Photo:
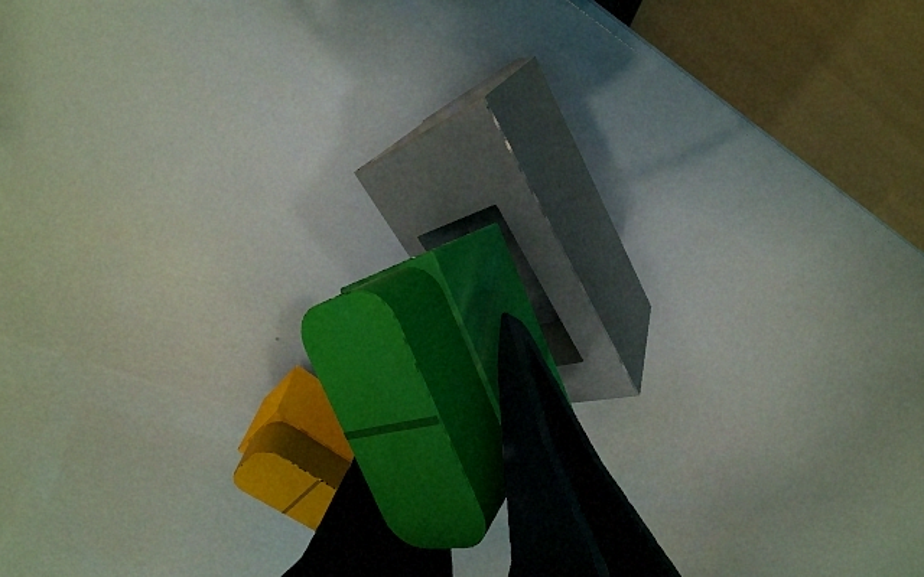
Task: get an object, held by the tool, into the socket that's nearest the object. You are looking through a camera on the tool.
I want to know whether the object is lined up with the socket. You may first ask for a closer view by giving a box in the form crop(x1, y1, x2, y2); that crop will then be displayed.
crop(270, 60, 730, 520)
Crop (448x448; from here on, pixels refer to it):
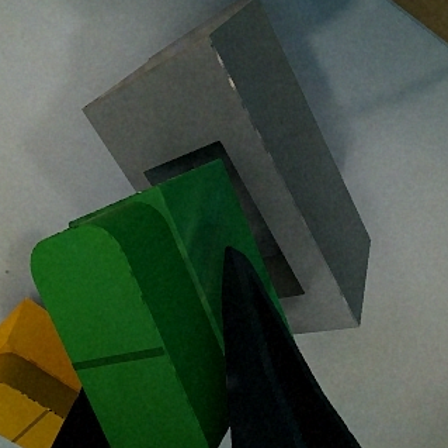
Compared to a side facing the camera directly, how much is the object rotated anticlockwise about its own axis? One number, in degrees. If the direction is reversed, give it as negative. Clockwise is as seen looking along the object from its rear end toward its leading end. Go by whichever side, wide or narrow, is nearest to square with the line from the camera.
-24
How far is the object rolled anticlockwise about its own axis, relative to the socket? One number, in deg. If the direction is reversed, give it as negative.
1
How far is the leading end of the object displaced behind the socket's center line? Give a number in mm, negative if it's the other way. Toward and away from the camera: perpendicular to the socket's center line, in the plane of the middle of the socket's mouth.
0.1
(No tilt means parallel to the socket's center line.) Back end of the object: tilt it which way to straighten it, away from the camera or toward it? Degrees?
Away from the camera, 14°
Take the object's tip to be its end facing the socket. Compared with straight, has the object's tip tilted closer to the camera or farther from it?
Farther from the camera.
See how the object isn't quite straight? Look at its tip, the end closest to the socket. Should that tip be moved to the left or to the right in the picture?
Left
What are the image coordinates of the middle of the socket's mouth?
(225,233)
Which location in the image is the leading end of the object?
(217,264)
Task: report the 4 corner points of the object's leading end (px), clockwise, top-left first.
(142,190), (221,157), (296,343), (213,356)
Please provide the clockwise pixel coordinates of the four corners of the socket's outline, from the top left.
(142,172), (219,140), (305,294), (229,306)
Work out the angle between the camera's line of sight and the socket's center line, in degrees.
41°
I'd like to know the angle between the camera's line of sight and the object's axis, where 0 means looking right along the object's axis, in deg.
32°
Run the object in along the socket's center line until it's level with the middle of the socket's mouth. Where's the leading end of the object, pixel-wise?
(231,237)
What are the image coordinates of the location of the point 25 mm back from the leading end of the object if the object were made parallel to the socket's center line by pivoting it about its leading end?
(188,320)
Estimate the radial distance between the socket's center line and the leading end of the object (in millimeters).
2.3 mm
